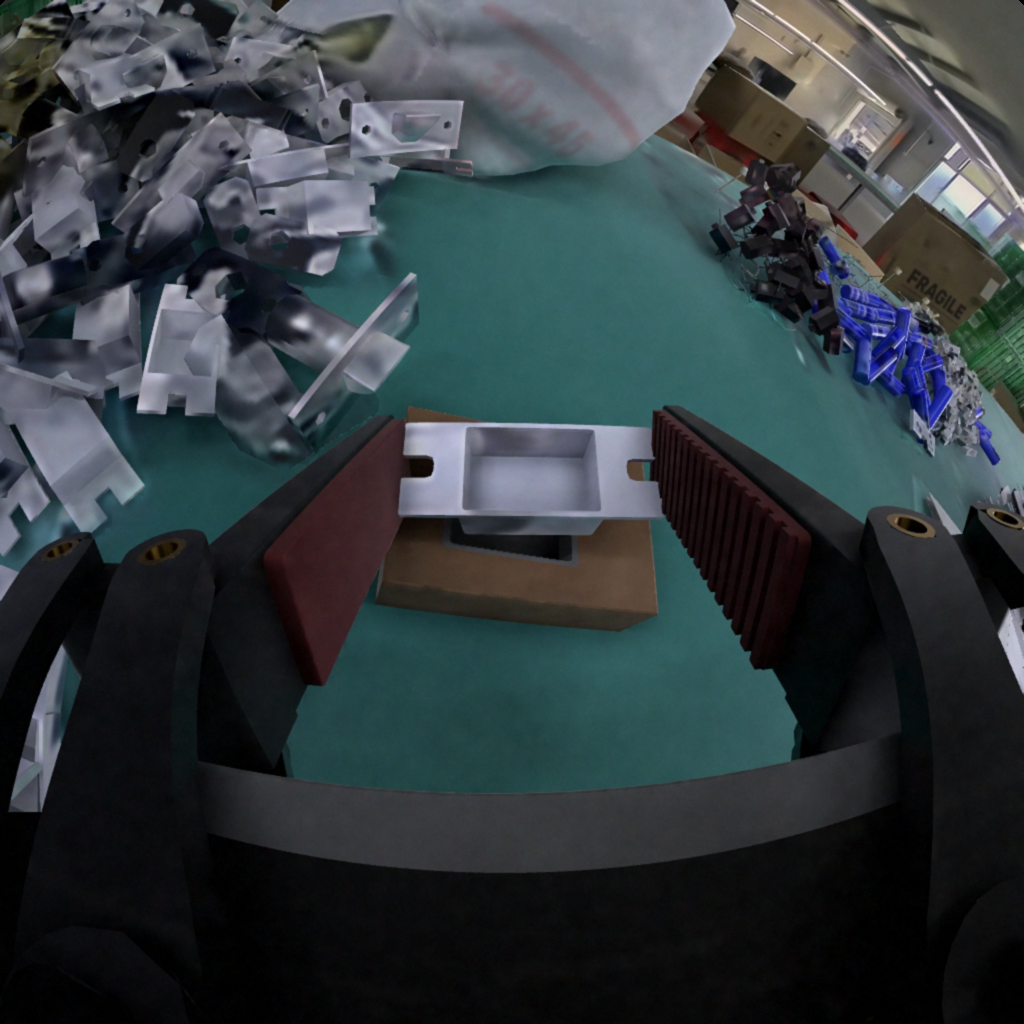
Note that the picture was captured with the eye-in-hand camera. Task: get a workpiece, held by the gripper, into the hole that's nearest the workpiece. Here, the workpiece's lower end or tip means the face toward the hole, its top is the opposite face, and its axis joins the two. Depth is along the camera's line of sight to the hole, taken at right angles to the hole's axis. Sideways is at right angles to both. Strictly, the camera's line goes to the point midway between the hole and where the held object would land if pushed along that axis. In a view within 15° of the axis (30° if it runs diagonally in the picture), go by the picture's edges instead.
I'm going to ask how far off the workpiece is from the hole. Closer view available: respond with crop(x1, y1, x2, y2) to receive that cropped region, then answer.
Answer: crop(410, 390, 670, 650)
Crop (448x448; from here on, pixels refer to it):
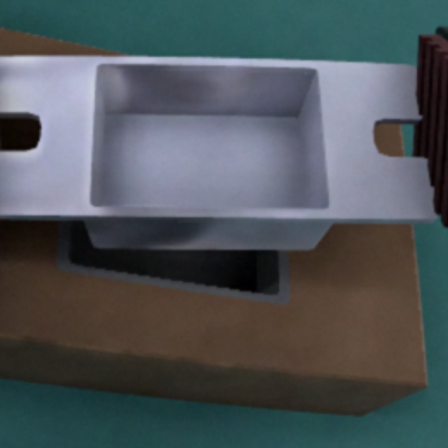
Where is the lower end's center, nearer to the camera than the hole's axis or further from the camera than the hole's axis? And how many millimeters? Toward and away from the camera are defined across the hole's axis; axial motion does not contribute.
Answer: Nearer, 0.5 mm
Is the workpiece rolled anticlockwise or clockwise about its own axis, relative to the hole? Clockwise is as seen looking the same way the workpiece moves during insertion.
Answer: Anticlockwise
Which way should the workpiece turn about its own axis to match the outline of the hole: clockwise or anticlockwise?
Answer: Clockwise
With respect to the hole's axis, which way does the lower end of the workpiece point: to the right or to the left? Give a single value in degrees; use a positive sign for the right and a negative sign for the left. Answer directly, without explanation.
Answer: 13
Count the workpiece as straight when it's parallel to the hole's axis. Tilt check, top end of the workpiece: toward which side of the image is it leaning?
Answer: Left
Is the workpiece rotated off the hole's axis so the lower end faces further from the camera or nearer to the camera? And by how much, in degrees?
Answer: Further, 13°
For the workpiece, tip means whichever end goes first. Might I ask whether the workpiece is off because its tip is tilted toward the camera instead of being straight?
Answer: No
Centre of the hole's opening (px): (179, 208)
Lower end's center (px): (202, 179)
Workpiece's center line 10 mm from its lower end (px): (207, 149)
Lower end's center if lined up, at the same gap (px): (204, 177)
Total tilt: 18°
